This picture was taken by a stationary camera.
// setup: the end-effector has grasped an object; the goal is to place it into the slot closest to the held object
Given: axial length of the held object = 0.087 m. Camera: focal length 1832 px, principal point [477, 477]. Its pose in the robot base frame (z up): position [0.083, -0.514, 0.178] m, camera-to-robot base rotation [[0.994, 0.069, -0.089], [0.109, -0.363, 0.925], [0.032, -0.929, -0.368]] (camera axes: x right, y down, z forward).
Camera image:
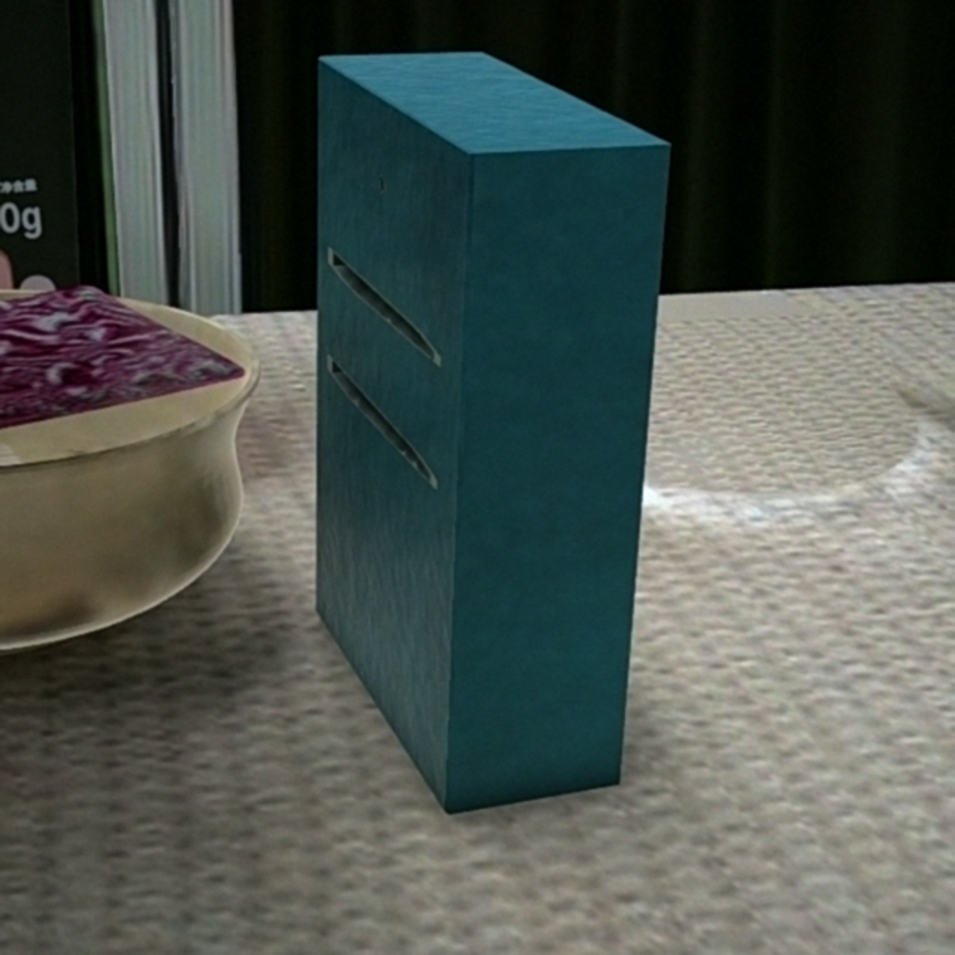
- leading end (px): [166, 327]
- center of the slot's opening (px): [379, 305]
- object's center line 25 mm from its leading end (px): [33, 351]
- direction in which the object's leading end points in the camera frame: [0.78, -0.21, 0.58]
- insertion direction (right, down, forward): [0.93, -0.10, 0.34]
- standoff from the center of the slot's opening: 40 mm
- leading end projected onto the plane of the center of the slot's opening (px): [383, 310]
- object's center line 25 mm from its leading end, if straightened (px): [19, 338]

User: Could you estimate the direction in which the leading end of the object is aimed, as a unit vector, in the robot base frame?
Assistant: [0.71, 0.70, 0.01]

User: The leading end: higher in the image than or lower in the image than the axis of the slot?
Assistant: lower

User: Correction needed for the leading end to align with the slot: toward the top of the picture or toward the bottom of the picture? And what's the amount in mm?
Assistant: up, 1 mm

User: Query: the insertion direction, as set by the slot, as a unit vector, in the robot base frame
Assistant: [0.89, 0.46, 0.00]

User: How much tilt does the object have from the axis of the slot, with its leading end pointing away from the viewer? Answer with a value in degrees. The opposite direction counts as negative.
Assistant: 16.6

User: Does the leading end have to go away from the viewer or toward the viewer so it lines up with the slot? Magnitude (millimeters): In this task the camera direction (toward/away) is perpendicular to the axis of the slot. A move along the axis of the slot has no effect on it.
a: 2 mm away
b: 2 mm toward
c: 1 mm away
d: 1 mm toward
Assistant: a

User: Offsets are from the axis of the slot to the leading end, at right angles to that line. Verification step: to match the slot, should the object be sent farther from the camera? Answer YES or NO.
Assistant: YES

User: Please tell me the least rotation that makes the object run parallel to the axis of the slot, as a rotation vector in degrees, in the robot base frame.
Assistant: [0, 0, -17]

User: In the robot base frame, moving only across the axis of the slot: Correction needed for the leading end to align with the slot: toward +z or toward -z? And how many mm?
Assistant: 0 mm

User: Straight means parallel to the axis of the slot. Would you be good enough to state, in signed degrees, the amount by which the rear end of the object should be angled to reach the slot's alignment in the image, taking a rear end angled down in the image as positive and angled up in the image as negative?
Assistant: -5.4°

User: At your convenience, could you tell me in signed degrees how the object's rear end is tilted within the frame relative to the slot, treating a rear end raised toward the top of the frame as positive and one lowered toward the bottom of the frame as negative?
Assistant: -5.4°
